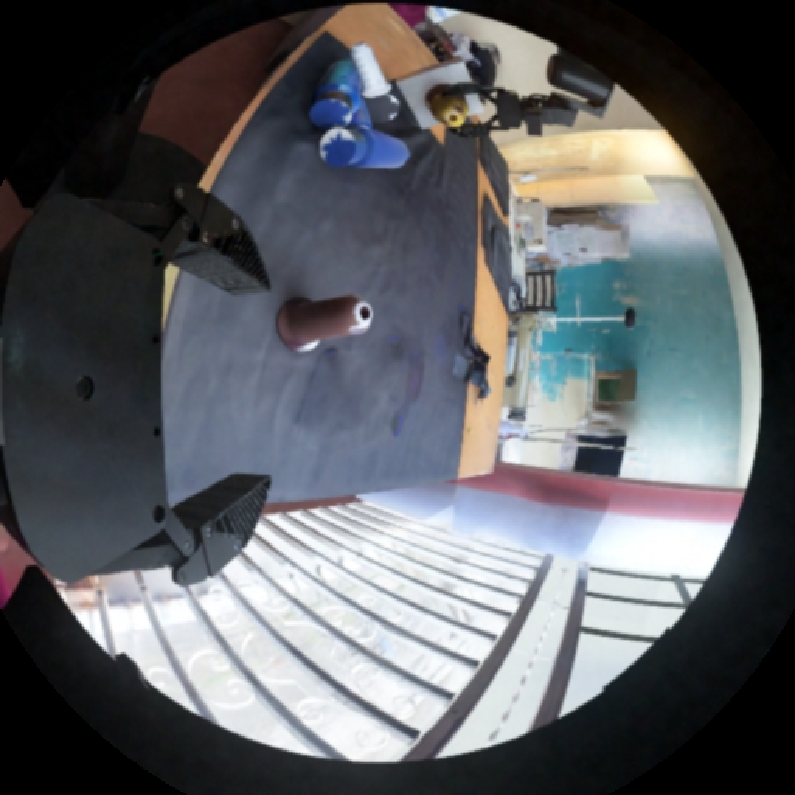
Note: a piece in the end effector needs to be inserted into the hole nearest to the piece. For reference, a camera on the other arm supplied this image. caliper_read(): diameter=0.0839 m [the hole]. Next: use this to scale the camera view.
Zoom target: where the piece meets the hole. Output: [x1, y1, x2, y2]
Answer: [360, 30, 520, 190]
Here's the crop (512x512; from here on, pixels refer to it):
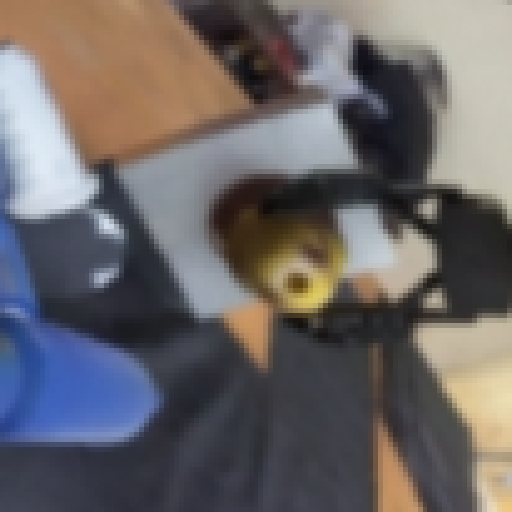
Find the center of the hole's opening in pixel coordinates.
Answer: (273, 227)
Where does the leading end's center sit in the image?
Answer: (285, 252)
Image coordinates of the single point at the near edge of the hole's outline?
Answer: (256, 178)
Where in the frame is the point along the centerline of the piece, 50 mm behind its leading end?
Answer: (291, 269)
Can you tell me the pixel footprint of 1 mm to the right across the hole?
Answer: 1.4
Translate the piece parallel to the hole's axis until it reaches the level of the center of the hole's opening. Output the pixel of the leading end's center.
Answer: (281, 239)
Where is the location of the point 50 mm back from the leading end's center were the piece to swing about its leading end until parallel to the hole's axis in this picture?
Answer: (292, 274)
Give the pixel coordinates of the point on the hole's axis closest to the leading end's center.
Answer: (277, 239)
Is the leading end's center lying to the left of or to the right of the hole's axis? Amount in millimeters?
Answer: Hard to tell from this view: probably between 7.0 mm left and 8.0 mm right. I'd look again from closer, or from another side.
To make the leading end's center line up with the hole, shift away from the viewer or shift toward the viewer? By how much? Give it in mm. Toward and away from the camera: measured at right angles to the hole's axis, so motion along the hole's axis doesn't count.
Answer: Can't tell exactly from this view: somewhere between 16.0 mm toward and 2.0 mm away. I'd look again from closer, or from another side.
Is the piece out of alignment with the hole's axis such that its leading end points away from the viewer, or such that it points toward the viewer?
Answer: Away
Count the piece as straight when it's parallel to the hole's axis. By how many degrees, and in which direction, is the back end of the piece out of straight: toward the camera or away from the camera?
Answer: 5°, toward the camera
